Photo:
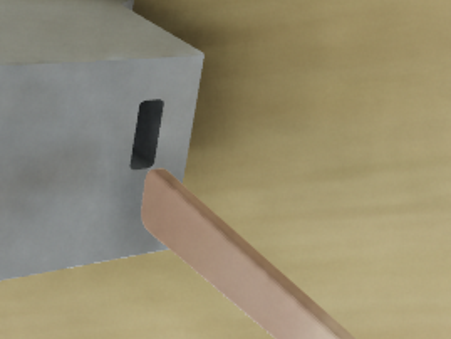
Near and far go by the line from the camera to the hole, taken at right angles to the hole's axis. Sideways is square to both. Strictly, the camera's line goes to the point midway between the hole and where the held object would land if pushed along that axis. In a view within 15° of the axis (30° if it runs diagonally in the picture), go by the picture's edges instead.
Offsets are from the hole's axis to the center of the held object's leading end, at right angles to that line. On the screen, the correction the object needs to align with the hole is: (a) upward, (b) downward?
(a) upward
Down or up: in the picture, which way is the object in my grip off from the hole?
down
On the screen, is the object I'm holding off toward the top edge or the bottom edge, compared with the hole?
bottom
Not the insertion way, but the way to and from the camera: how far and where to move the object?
3.9 mm farther from the camera
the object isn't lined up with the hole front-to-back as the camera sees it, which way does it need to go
back, away from the camera
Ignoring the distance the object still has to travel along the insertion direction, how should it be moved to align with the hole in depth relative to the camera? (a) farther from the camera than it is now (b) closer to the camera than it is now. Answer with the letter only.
a
